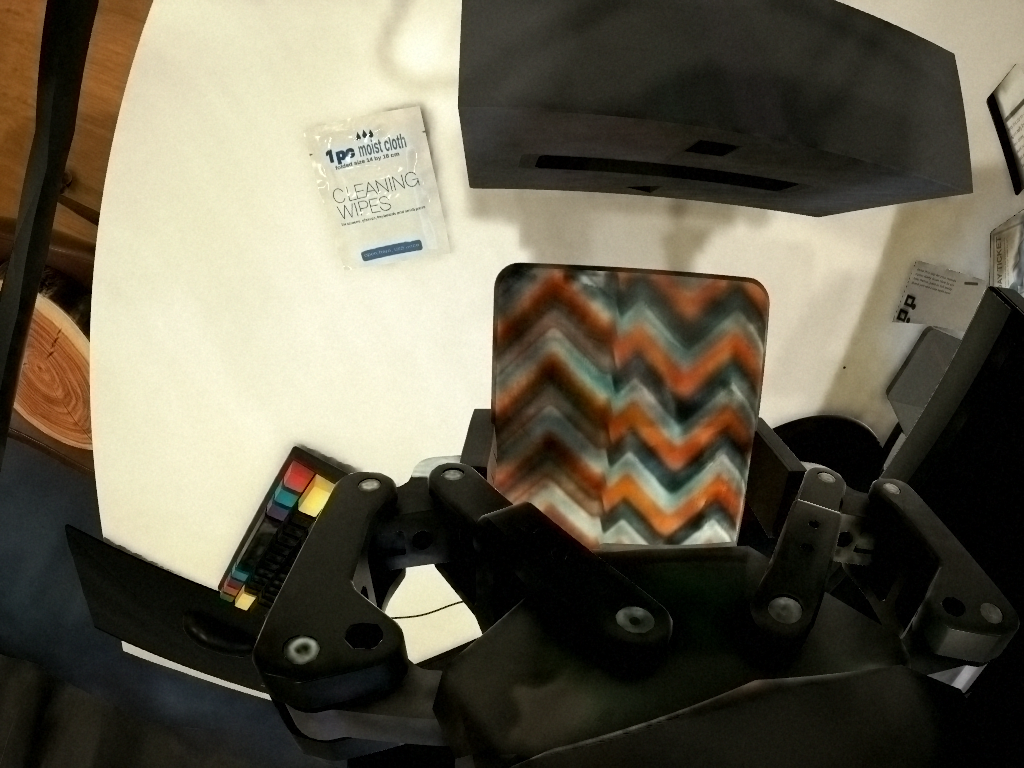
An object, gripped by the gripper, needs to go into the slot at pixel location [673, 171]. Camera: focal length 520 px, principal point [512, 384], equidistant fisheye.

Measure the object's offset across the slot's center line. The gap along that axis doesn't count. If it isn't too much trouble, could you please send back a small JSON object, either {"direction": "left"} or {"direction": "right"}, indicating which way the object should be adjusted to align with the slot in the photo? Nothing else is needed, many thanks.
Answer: {"direction": "right"}
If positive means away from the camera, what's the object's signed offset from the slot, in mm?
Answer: -3.9 mm
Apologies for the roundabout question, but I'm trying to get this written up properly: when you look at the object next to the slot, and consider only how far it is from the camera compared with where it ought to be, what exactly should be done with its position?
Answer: Move it farther from the camera
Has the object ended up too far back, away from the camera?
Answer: No
